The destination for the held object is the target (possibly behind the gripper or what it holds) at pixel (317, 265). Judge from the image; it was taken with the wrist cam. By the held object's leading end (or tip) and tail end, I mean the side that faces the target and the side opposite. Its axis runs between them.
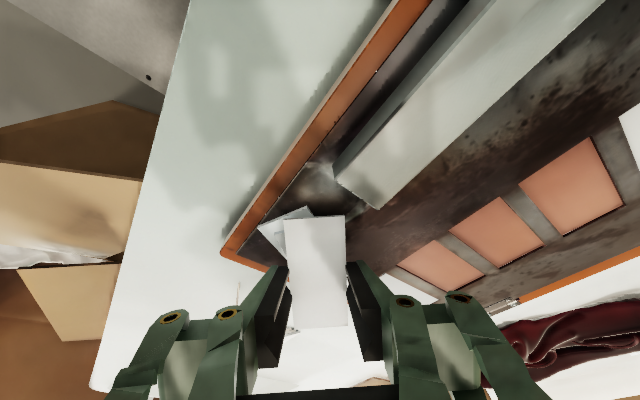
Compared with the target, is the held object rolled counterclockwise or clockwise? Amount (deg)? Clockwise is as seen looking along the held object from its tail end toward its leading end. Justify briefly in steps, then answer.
Across its leading end, its midline runs from [289, 276] to [346, 272]
Matched to the target, that would run from [290, 281] to [345, 267]
So it's rolled about 12° clockwise
So: Clockwise, 12 degrees

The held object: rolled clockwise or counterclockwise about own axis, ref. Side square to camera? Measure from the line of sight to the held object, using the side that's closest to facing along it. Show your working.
Across its leading end, its midline runs from [289, 276] to [346, 272]
Square to the camera, that would run from [289, 275] to [346, 273]
So it's rolled about 2° counterclockwise
So: Counterclockwise

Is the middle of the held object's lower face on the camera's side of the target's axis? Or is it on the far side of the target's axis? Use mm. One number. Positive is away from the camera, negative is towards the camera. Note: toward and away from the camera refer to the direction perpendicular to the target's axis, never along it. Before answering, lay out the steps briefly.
Leading end at [317, 274], target at [317, 265]
Gap along the axis ≈ 15.9 mm
Pushed straight on, it lands at [317, 253]
Its miss has a component of 11.3 px towards the camera
Scale that way ≈ 0.91 px/mm
Offset = 11.3 / 0.91 = 12.4 mm
So: -12.4

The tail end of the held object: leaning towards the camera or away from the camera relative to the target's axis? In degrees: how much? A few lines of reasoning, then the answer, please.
If it were straight, the held object would be seen about 56° from end-on
It's seen about 33° from end-on
Its tail end leans 56 - 33 = 23° towards the camera, so its leading end points away from the camera
So: Towards, 23 degrees
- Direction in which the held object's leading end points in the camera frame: [-0.03, -0.22, 0.97]
